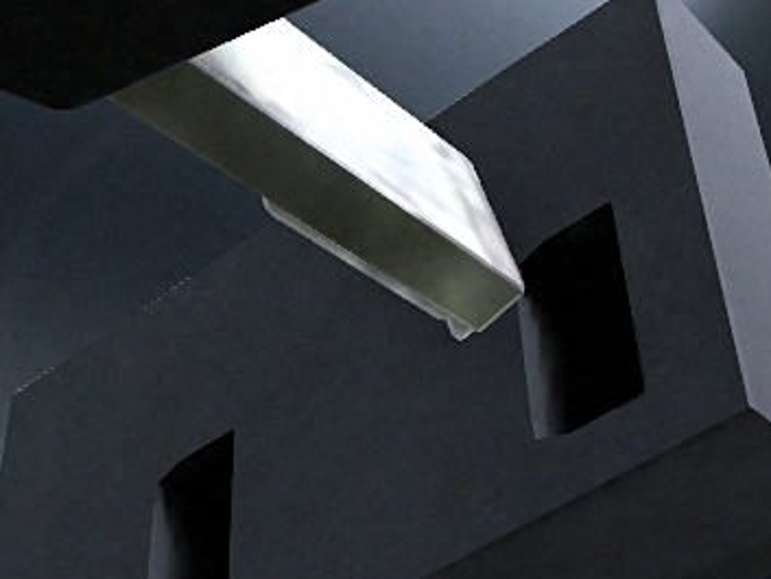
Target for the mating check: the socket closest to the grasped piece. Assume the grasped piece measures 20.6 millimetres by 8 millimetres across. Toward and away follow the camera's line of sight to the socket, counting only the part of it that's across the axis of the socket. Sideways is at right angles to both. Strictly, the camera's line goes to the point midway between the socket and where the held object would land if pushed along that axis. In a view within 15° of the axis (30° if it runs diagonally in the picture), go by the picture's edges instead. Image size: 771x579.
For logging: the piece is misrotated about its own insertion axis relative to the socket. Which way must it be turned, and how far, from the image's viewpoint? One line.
clockwise 13 degrees
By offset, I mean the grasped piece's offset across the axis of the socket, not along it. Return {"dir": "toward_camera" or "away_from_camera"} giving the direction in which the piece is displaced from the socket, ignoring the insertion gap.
{"dir": "toward_camera"}
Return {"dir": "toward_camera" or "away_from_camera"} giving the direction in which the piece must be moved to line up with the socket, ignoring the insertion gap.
{"dir": "away_from_camera"}
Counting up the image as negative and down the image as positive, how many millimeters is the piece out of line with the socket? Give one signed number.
+0.6 mm
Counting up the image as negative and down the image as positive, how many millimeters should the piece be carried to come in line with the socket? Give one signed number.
-0.6 mm
